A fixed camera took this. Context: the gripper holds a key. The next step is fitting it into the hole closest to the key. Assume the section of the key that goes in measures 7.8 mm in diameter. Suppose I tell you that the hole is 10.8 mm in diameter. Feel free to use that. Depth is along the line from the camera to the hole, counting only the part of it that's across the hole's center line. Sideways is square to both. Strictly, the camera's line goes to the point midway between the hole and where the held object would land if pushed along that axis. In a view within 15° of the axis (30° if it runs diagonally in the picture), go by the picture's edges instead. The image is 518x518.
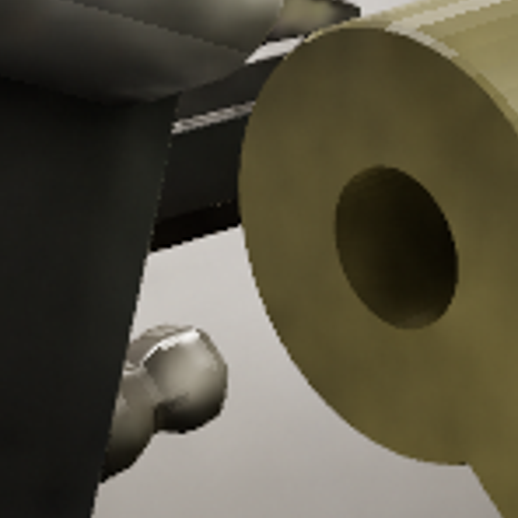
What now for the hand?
Swing the key's back end 4 degrees up in the image and 6 degrees towards the camera, pivoting on its leading end. Move the key 0.19 cm up in the image. Then guide it straight in.
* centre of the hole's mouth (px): (394, 248)
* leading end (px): (204, 362)
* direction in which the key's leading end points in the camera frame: [0.63, -0.30, 0.72]
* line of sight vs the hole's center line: 49 degrees
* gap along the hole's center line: 1.59 cm
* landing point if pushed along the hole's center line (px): (397, 279)
